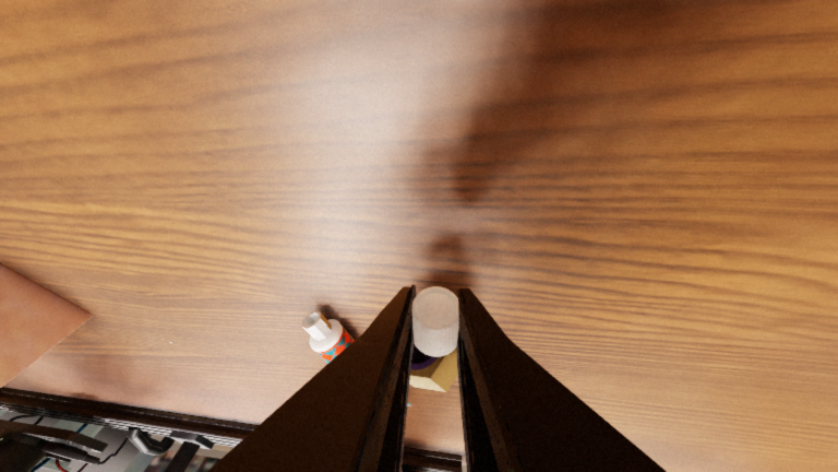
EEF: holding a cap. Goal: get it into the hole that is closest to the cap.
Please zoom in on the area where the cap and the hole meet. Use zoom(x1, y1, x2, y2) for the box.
zoom(350, 230, 530, 410)
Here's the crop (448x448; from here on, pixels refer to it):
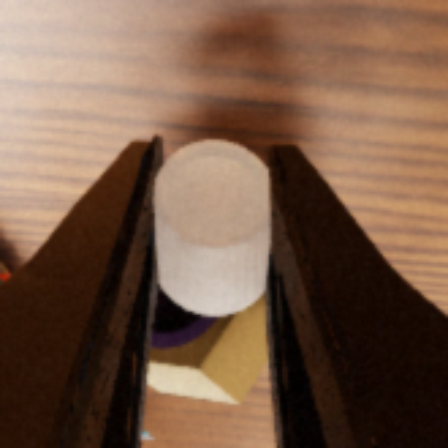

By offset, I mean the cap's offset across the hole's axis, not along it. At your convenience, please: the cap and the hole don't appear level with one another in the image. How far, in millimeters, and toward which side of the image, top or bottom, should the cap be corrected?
Toward the top, 3 mm

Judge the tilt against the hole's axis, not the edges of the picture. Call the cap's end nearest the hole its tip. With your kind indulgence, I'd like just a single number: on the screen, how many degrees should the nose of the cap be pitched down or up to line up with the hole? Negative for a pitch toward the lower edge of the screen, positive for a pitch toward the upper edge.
+5°

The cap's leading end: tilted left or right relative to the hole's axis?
left

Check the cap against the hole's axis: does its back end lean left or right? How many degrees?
right, 16 degrees
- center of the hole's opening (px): (167, 273)
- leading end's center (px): (212, 253)
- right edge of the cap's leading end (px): (274, 254)
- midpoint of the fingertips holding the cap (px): (211, 175)
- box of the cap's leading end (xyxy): [151, 198, 274, 317]
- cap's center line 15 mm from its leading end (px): (214, 199)
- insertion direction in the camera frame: [0.30, 0.63, 0.72]
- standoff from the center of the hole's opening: 0.015 m
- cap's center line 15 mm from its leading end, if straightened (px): (183, 212)
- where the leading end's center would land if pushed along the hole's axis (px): (236, 286)
